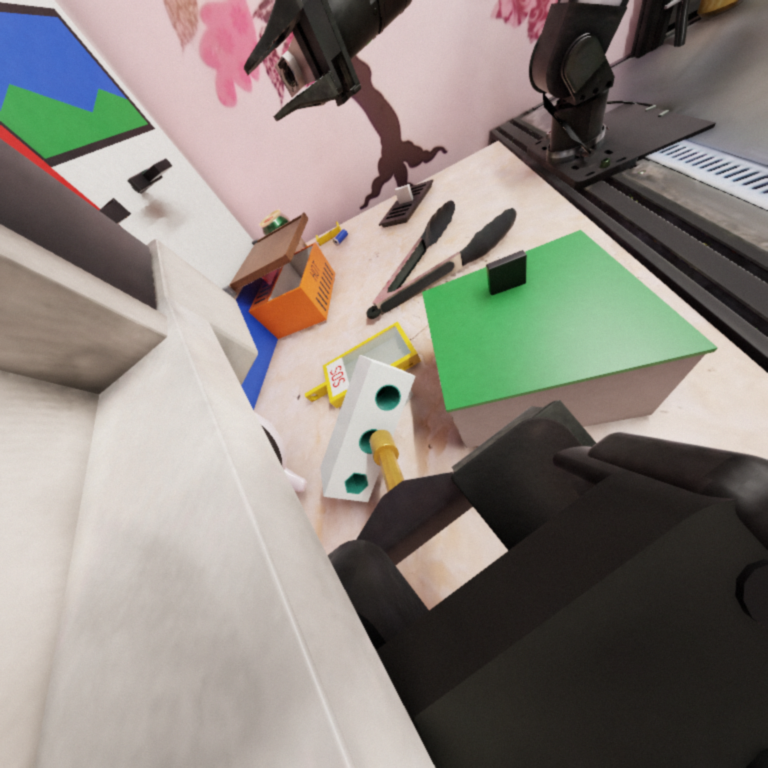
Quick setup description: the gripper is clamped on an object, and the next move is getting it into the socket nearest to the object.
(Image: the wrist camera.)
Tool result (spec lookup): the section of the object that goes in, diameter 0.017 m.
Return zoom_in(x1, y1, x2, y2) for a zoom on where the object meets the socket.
zoom_in(310, 390, 430, 510)
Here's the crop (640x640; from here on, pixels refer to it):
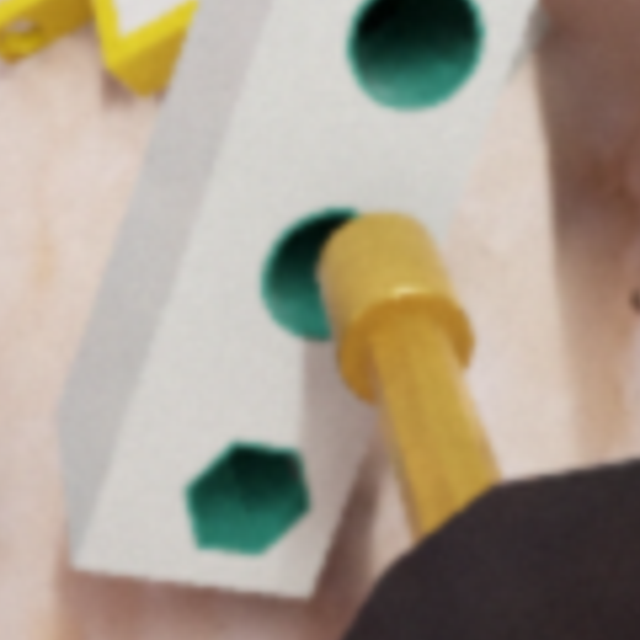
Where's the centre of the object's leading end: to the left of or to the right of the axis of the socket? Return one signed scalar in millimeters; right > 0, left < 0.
3
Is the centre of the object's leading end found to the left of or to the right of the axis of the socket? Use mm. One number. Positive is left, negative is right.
-3
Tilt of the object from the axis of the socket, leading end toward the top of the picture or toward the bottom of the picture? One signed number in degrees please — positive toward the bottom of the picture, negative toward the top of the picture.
-5
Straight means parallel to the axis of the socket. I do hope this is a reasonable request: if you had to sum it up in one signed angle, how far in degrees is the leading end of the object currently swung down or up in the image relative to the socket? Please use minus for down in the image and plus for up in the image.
+5°
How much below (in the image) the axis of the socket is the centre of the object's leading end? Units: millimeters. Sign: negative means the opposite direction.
-8
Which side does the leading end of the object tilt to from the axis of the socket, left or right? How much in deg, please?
Right, 7°
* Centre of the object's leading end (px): (377, 260)
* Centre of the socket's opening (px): (330, 274)
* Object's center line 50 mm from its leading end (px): (458, 508)
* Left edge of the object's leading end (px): (317, 264)
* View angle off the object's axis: 32°
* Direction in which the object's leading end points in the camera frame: [-0.18, -0.30, 0.94]
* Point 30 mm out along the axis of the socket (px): (390, 377)
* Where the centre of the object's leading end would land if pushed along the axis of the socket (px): (350, 221)
